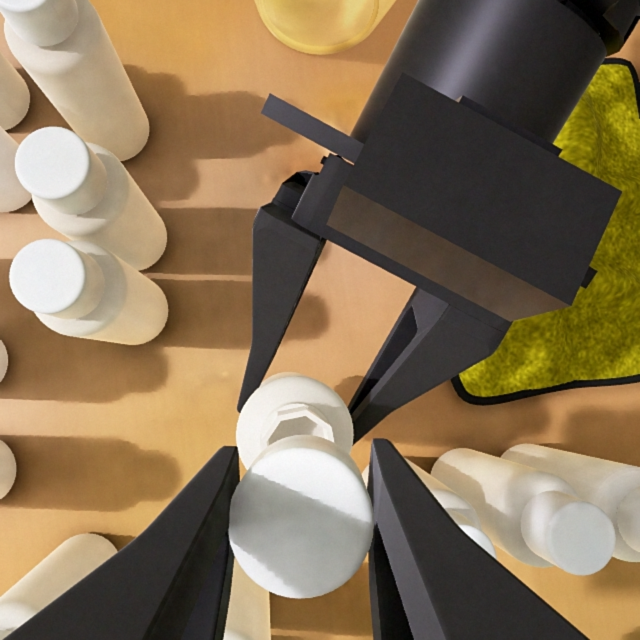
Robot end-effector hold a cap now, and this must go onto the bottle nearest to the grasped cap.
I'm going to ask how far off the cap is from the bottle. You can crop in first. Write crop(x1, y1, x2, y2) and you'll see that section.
crop(130, 380, 370, 620)
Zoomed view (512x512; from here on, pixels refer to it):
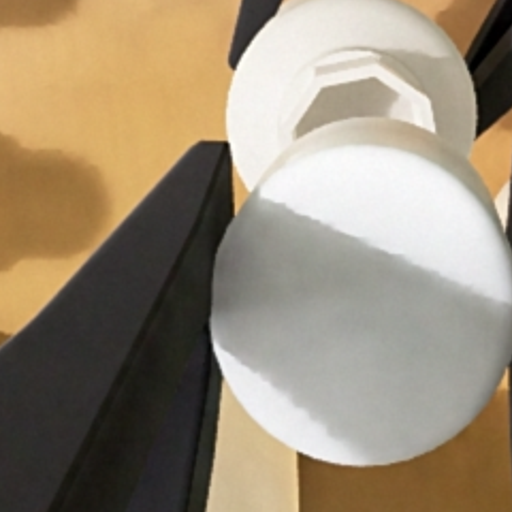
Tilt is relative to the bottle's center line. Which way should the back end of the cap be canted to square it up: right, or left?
It should be canted right.
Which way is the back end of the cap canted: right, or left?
It's canted left.
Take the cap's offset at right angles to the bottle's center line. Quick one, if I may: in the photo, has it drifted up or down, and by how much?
Down, 5 mm
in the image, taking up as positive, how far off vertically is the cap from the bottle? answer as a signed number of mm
-5 mm
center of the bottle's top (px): (361, 145)
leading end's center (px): (371, 249)
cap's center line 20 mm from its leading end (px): (365, 298)
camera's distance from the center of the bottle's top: 16.1 cm
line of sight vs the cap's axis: 11°
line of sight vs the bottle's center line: 8°
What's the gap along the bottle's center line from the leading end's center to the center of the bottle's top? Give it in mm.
Can't tell exactly when looking along the axis: about 26 to 43 mm. A look from the side would settle it.
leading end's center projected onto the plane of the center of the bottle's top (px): (356, 189)
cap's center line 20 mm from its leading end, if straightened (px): (384, 303)
